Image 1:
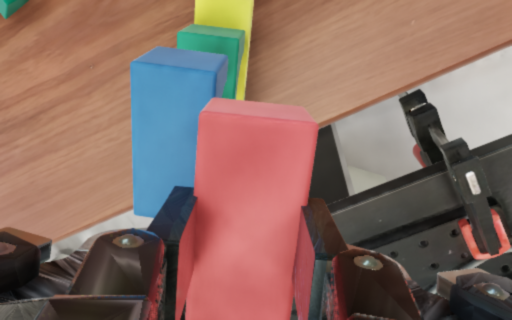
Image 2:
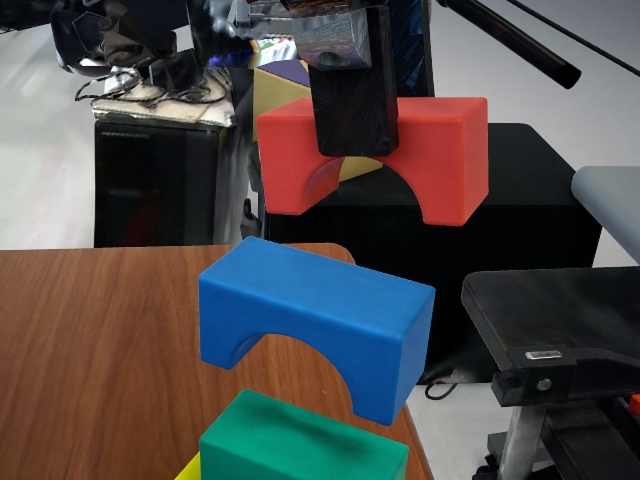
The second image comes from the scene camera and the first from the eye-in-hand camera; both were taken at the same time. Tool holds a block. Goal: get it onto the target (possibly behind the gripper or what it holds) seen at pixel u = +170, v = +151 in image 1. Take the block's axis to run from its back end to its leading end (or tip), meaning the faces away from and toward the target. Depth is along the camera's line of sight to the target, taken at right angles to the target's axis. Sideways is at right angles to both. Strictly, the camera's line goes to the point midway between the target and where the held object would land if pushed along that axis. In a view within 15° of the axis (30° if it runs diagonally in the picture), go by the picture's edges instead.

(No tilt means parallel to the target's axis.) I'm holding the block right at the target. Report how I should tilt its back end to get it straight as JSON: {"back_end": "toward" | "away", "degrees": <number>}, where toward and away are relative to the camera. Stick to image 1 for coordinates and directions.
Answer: {"back_end": "away", "degrees": 11}
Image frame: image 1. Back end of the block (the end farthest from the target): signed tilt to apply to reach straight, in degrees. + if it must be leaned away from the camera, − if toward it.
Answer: 11°
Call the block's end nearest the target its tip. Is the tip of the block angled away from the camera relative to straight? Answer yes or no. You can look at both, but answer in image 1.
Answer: yes
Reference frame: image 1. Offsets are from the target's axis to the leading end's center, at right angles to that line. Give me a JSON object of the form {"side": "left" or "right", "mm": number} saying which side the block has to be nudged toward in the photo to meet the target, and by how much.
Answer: {"side": "left", "mm": 29.8}
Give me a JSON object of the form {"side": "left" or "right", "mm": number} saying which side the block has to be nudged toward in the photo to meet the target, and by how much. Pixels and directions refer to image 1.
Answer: {"side": "left", "mm": 29.8}
